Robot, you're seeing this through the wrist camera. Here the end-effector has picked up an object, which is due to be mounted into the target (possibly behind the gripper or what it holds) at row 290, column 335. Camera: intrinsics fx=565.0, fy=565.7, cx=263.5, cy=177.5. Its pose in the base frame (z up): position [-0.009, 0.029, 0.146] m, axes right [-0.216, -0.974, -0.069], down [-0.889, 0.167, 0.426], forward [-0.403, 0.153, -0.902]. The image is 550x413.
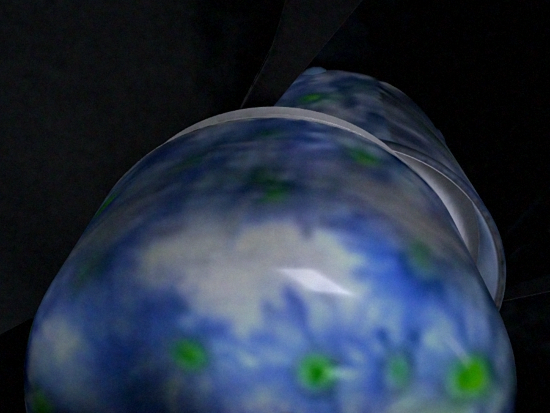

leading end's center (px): (274, 257)
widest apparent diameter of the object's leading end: 320 px
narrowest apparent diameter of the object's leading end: 270 px
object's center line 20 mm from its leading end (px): (271, 308)
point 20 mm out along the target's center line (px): (339, 341)
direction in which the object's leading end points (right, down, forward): [0.05, -0.44, 0.90]
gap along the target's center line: 2.5 mm
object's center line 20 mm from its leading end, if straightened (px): (270, 307)
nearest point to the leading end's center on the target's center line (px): (336, 296)
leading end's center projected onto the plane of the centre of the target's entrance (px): (275, 252)
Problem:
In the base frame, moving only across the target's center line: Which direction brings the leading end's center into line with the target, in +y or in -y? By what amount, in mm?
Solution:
13.5 mm -y
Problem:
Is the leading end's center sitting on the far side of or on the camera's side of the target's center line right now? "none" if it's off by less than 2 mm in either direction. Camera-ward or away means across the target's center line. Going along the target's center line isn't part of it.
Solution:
camera's side
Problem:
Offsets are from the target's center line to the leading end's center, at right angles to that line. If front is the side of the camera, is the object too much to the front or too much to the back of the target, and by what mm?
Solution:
Too much to the front, 11.6 mm.
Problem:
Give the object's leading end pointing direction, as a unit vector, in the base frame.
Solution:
[0.02, 0.02, -1.00]
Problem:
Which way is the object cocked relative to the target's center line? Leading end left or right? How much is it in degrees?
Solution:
1 deg left
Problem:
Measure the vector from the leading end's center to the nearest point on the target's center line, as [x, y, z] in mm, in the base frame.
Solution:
[-14.4, -13.5, 0.0]
